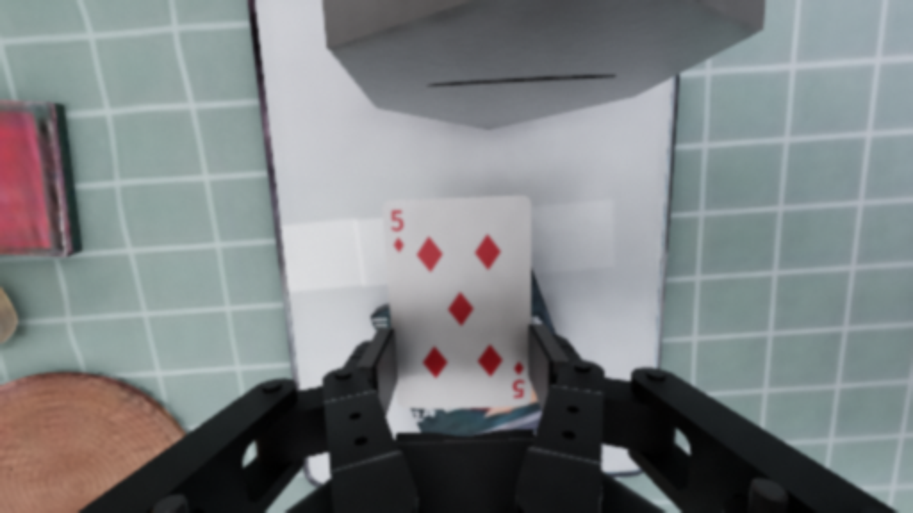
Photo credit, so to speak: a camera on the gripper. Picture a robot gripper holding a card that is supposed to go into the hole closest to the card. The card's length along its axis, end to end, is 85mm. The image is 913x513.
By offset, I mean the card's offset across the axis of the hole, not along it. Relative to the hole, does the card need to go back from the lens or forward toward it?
Forward toward the lens, 17.0 mm.
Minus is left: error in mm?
-23.1 mm
